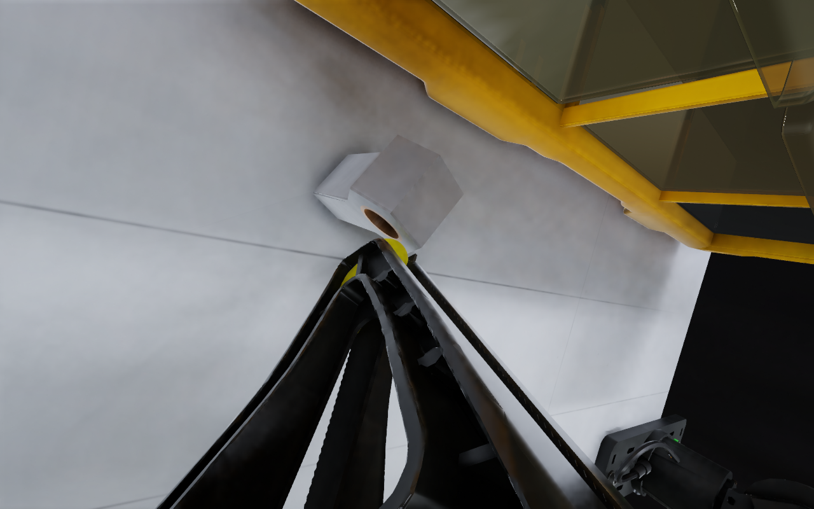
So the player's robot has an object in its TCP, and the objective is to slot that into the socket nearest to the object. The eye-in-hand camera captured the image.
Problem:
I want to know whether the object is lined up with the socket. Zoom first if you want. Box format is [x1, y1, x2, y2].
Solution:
[330, 160, 480, 310]
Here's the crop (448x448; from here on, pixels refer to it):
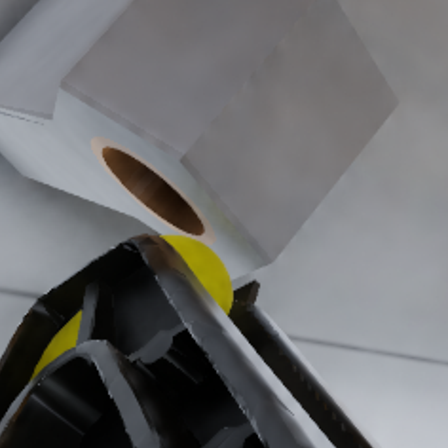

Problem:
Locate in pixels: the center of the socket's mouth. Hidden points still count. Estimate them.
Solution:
(152, 192)

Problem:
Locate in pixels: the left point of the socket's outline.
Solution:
(101, 149)

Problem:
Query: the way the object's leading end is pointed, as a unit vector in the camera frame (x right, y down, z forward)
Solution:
[0.60, -0.77, 0.19]

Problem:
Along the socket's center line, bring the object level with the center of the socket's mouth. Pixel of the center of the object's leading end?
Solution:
(224, 230)

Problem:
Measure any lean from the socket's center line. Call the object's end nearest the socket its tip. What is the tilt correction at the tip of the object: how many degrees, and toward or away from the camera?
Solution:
2° away from the camera

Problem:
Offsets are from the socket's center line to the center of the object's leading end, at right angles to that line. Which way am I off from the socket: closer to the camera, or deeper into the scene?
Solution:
Closer to the camera.

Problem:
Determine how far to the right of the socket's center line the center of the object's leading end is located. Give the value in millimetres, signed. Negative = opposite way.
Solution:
+7.1

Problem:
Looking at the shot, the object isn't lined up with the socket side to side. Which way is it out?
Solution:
Right
